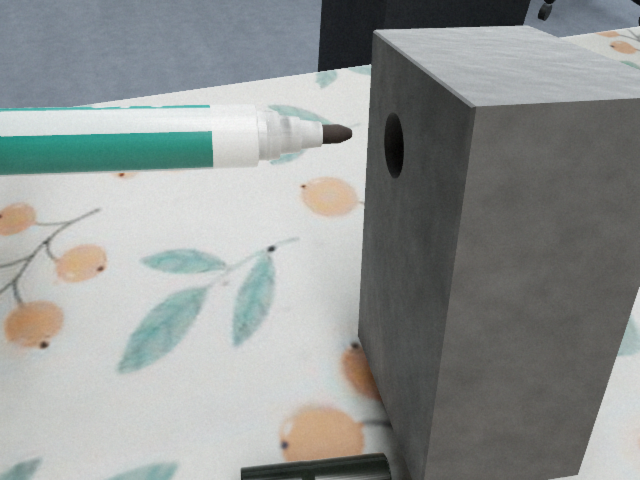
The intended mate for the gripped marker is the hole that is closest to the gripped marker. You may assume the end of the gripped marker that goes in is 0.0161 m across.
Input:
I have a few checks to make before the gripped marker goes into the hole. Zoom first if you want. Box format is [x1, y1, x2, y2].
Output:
[90, 0, 470, 380]
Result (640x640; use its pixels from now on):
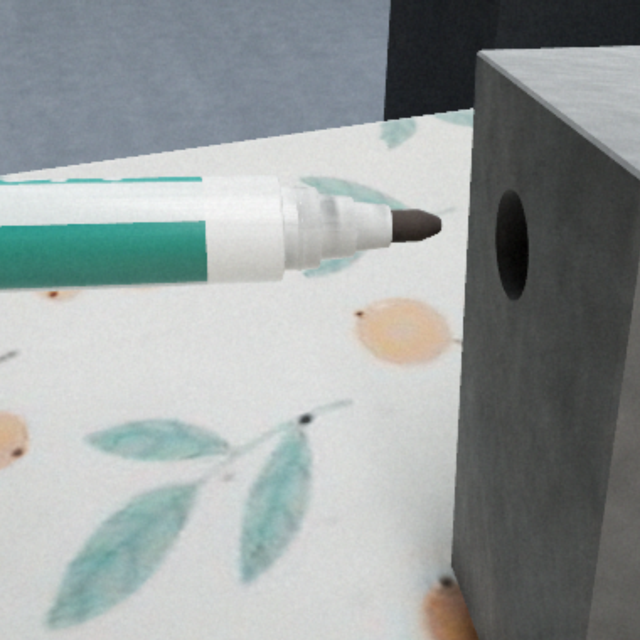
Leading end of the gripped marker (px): (441, 224)
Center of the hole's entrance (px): (511, 245)
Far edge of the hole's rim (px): (495, 245)
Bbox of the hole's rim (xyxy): [495, 188, 528, 301]
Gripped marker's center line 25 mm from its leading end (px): (283, 229)
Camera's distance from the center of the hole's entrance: 16.6 cm
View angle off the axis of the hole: 73 deg
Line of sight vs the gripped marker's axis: 76 deg
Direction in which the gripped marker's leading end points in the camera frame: [0.98, -0.06, 0.19]

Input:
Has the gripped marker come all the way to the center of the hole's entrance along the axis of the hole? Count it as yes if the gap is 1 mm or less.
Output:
No
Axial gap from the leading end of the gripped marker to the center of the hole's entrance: 11.2 mm
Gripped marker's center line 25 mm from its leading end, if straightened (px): (283, 233)
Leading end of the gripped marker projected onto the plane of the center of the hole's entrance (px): (509, 220)
